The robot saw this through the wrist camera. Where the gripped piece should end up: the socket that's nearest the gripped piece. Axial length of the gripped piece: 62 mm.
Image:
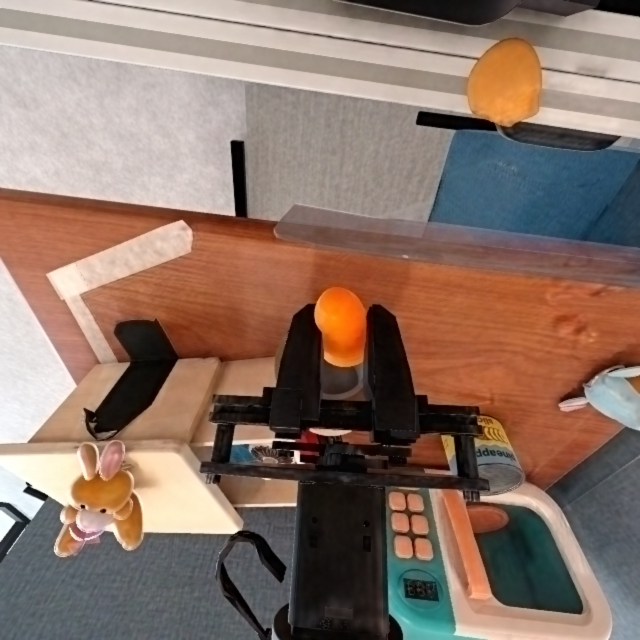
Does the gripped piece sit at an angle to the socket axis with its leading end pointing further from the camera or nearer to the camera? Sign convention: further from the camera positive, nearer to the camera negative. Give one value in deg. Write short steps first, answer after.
Leading end at (346, 339)
50 mm back along its center line: (335, 305)
If it were straight, that would be at (356, 289)
The difference has a component of 17.2 px nearer to the camera
At about 2.22 px/mm, that's 17.2 / 2.22 = 7.7 mm
Its back end leans asin(7.7 / 50) = 9° that way, so its leading end points further from the camera
=> 9
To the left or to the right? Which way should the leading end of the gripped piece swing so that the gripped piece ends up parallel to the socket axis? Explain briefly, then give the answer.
Leading end at (346, 339)
50 mm back along its center line: (335, 305)
If it were straight, that would be at (356, 289)
The difference has a component of 17.9 px to the left
At about 2.59 px/mm, that's 17.9 / 2.59 = 6.9 mm
Its back end leans asin(6.9 / 50) = 8° that way, so its leading end points to the right
=> Left
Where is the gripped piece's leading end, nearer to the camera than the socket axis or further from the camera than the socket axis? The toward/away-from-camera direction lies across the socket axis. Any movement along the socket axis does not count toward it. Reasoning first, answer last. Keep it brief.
Leading end at (346, 339), socket at (333, 363)
Gap along the axis ≈ 20.1 mm
Pushed straight in, it lands at (343, 352)
Its miss has a component of 12.7 px further from the camera
Scale that way ≈ 1.6 px/mm
Offset = 12.7 / 1.6 = 7.9 mm
=> Further
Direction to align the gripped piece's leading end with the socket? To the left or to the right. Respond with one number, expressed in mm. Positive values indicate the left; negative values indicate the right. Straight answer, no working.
4.6
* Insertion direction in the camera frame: [0.00, 0.44, 0.90]
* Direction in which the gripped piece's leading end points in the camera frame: [0.16, 0.32, 0.93]
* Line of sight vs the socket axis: 18°
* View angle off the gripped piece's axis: 16°
